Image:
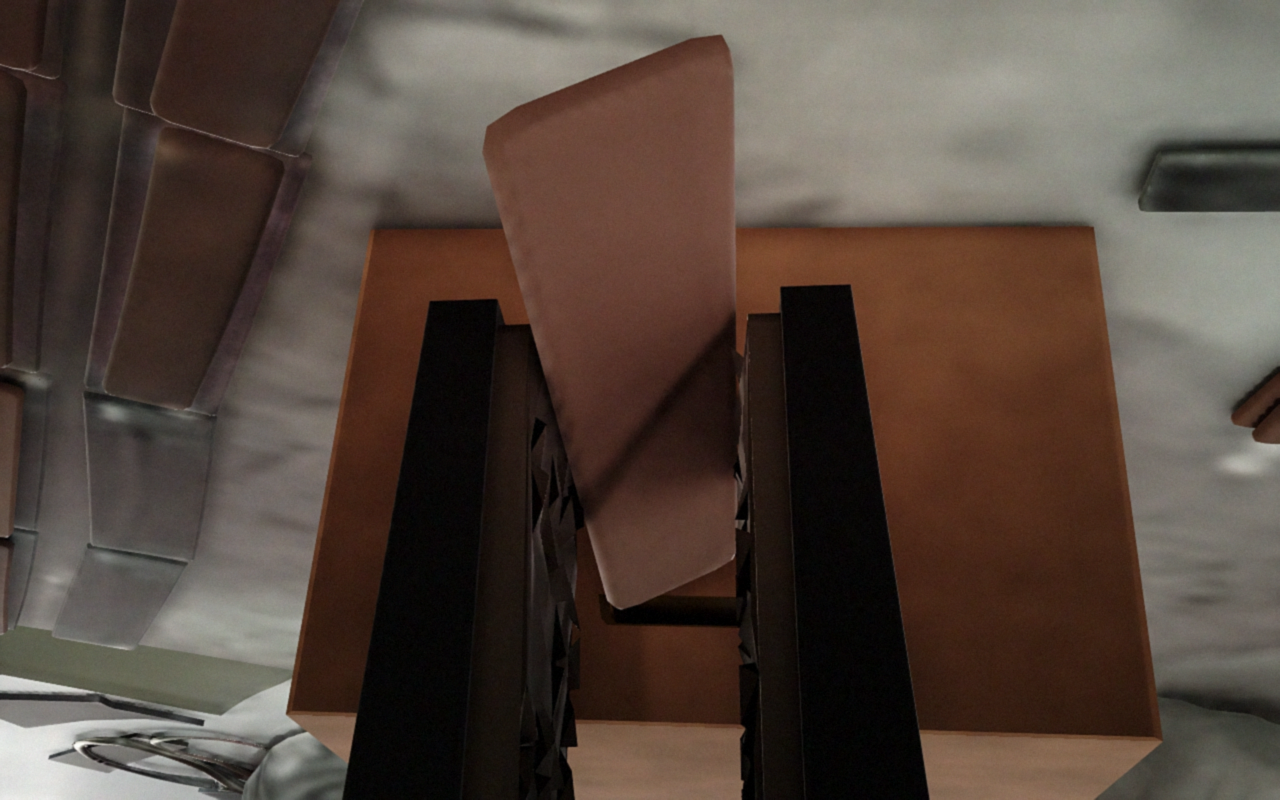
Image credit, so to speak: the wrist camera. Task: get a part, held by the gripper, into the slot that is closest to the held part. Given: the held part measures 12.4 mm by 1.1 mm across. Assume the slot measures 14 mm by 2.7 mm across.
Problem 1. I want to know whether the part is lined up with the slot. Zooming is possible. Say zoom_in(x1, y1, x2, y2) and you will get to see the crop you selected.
zoom_in(540, 400, 890, 750)
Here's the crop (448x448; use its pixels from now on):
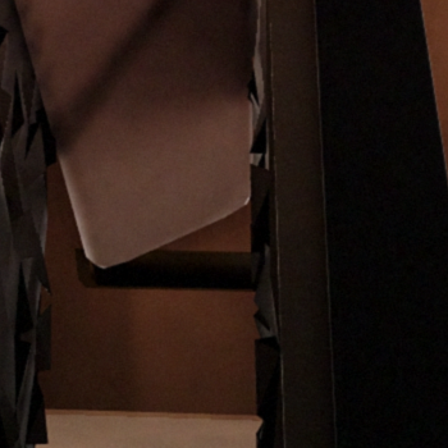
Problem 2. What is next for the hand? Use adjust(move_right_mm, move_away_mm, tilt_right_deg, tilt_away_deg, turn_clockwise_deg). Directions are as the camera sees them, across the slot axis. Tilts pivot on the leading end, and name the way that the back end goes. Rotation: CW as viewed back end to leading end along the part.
adjust(0.1, 0.5, 0, 0, 27)
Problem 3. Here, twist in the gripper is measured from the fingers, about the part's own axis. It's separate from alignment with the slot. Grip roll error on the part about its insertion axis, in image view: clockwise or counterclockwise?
counterclockwise
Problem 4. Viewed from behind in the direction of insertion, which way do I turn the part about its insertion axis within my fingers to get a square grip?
Clockwise
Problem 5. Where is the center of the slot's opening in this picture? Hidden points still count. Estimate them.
(181, 270)
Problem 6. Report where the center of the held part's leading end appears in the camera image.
(174, 235)
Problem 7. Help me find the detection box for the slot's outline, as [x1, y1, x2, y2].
[88, 251, 274, 289]
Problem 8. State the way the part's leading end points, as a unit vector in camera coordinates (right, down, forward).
[0.07, 0.46, 0.88]
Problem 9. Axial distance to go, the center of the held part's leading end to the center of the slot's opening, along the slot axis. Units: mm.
8.9 mm
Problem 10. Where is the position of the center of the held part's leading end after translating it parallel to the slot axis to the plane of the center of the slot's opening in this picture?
(180, 276)
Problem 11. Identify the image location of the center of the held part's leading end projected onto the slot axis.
(174, 229)
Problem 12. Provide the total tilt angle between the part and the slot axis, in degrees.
1
